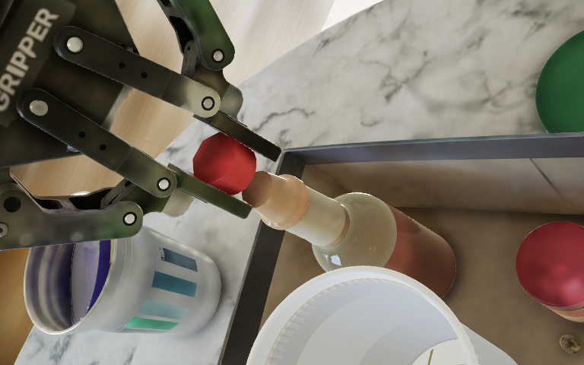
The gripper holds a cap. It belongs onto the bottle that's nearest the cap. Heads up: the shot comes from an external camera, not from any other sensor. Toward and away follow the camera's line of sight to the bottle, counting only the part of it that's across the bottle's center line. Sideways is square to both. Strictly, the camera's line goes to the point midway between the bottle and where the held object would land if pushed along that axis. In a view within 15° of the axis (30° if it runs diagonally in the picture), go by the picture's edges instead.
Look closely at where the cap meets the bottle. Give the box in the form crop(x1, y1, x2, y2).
crop(200, 130, 300, 230)
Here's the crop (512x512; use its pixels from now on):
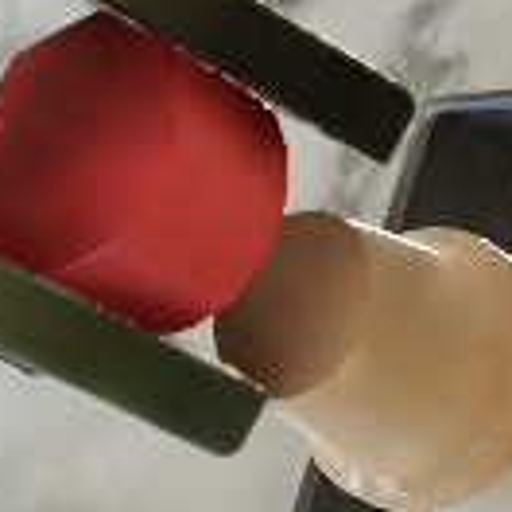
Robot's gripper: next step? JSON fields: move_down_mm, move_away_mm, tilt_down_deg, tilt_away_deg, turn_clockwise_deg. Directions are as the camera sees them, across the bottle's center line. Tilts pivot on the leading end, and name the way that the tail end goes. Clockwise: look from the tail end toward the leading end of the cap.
{"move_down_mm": 3.2, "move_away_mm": -5.1, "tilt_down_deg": 1, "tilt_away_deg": -1, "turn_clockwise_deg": 0}
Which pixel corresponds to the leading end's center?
(180, 206)
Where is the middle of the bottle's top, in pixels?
(290, 304)
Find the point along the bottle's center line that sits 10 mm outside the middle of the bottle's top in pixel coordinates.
(219, 268)
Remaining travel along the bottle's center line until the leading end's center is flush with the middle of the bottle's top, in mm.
13 mm
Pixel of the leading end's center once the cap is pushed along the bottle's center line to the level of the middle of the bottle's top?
(269, 252)
